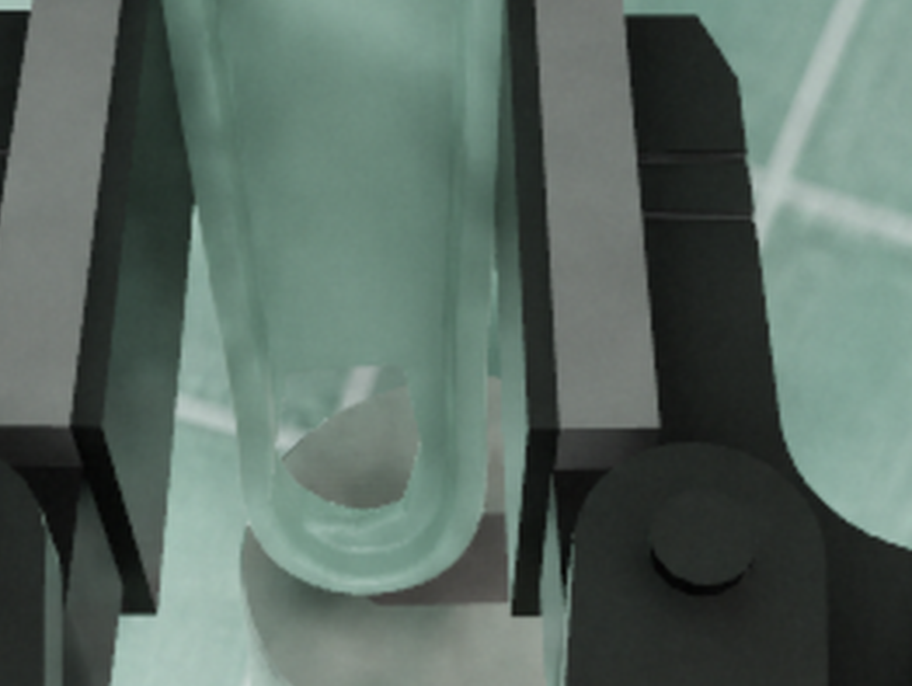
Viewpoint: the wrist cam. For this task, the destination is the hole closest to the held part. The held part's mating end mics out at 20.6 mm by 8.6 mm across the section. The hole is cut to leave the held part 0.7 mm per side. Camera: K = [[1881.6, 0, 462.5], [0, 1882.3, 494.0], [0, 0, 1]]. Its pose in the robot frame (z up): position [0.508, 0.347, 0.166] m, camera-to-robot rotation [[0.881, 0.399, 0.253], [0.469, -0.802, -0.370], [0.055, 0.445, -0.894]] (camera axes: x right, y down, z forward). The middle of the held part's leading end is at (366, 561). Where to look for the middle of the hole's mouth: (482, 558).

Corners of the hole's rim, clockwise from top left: (361, 514), (598, 512), (607, 602), (362, 605)
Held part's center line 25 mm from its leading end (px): (355, 386)
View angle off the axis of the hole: 35.2 degrees
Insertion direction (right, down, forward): [-0.04, 0.60, 0.80]
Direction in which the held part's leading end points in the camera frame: [-0.01, 0.58, 0.81]
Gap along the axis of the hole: 0.5 mm
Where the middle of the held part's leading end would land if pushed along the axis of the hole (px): (366, 564)

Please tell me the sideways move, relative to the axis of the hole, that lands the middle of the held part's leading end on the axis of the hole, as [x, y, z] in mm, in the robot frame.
[9.3, 5.1, -0.5]

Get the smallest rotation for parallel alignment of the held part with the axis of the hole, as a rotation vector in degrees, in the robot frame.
[-2, 0, -1]

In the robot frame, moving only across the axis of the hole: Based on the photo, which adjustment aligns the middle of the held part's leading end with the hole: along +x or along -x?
+x

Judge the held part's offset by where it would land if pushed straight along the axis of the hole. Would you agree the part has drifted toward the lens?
Yes

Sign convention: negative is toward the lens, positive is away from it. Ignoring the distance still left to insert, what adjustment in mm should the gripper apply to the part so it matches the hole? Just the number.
1.2

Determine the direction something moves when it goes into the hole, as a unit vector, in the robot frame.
[0.41, -0.79, -0.45]

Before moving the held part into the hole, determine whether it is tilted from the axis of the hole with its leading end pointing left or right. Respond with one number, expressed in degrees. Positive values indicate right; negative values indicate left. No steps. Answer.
1.5

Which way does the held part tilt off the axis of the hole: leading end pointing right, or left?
Right

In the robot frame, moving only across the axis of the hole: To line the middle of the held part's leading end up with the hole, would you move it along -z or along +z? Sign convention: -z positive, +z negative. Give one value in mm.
0.5

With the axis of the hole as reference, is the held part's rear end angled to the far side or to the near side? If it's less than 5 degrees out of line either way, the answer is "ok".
ok
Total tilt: 2.1 degrees
